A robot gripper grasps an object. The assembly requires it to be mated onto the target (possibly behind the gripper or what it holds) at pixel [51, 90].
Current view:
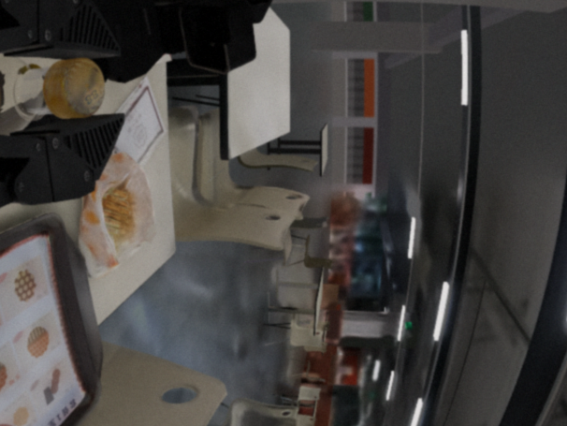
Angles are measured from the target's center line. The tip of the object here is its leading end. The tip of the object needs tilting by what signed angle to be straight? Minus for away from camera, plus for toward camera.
+9°
